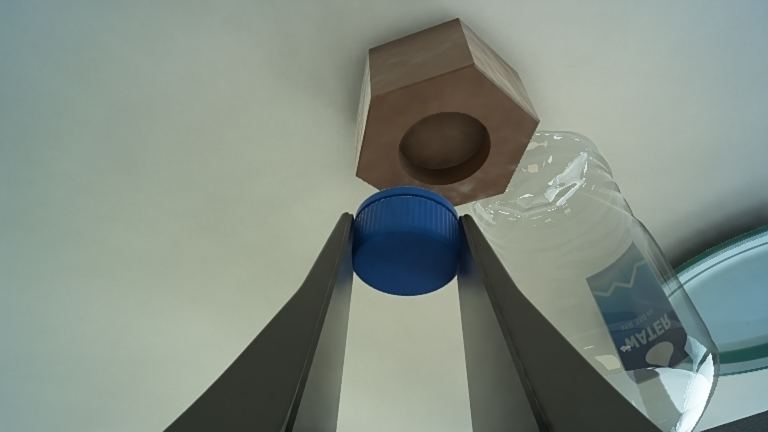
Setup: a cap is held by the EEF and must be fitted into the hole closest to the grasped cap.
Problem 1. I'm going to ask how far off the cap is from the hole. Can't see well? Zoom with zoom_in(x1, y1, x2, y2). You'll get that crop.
zoom_in(280, 50, 560, 330)
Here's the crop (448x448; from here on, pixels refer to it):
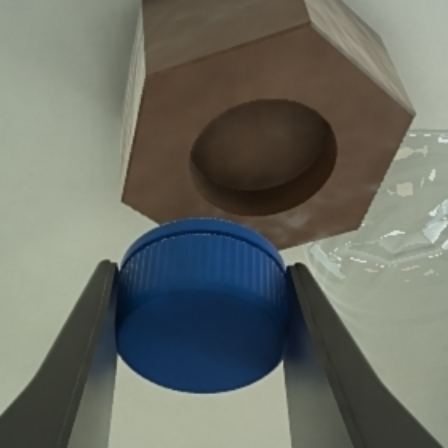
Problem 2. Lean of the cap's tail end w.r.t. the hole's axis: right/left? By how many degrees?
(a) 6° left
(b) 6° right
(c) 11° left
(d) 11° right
a
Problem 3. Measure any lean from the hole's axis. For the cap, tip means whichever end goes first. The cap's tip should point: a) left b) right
a
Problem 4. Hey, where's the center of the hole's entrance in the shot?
[262, 161]
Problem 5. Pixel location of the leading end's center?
[202, 279]
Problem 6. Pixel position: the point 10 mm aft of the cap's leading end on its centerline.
[201, 322]
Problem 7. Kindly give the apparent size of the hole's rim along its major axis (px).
150
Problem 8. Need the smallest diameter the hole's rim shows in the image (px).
115
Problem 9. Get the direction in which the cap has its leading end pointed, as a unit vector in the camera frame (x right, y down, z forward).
[0.06, -0.71, 0.70]
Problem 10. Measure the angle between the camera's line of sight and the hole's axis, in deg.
39
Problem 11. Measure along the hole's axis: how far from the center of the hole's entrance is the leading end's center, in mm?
33 mm
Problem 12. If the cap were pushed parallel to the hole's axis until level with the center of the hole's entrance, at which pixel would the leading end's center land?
[190, 163]
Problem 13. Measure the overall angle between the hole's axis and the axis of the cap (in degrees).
6
